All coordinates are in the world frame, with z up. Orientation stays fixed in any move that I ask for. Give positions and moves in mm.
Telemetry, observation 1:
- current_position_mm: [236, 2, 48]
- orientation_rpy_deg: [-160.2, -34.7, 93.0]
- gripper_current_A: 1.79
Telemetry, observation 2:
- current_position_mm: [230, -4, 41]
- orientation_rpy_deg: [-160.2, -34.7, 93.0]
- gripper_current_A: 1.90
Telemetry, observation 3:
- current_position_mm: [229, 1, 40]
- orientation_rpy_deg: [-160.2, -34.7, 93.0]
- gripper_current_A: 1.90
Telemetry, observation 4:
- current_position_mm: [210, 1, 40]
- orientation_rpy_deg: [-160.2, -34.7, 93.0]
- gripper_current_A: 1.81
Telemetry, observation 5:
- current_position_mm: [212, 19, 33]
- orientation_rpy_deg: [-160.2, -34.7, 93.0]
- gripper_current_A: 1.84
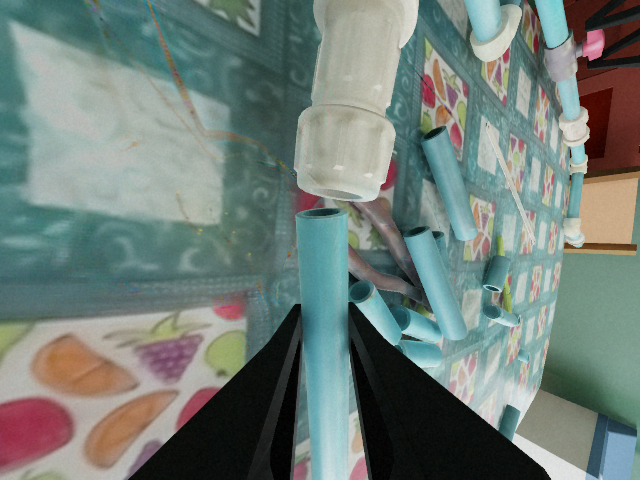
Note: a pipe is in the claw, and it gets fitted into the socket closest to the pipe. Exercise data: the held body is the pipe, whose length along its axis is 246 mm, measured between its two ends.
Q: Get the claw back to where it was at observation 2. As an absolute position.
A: [230, -4, 41]
